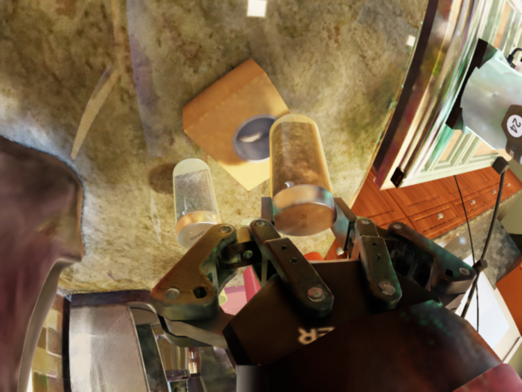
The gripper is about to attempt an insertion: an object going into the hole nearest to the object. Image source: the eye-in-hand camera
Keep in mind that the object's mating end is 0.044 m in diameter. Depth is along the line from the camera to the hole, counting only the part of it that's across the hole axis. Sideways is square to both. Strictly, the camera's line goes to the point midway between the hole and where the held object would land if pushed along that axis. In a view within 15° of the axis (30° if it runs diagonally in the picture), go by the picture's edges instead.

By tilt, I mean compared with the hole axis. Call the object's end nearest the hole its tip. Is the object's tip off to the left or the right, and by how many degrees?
The right, 17.7°
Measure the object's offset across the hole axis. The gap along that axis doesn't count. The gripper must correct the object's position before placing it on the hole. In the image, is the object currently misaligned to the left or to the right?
To the right
